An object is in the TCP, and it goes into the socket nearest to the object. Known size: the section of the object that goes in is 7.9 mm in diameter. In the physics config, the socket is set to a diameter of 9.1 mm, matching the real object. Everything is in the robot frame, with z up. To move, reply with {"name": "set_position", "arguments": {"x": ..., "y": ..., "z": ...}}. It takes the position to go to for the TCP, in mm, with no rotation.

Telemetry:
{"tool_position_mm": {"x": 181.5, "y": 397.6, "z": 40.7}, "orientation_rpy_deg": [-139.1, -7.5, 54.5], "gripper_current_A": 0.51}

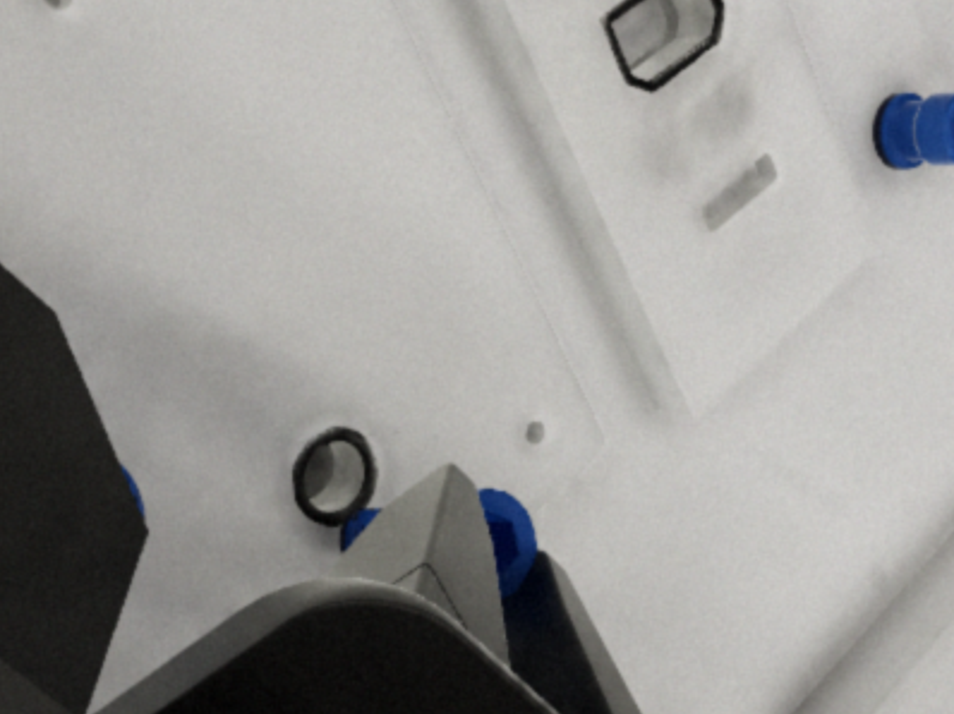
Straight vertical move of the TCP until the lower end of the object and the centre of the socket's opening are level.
{"name": "set_position", "arguments": {"x": 181.5, "y": 397.6, "z": 36.1}}
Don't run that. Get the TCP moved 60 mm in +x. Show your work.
Now at {"x": 181.5, "y": 397.6, "z": 40.7}
Move by {"x": 60.0, "y": 0.0, "z": 0.0}
x: 181.5 + 60.0 = 241.5
y: 397.6 + 0.0 = 397.6
z: 40.7 + 0.0 = 40.7
Answer: {"name": "set_position", "arguments": {"x": 241.5, "y": 397.6, "z": 40.7}}
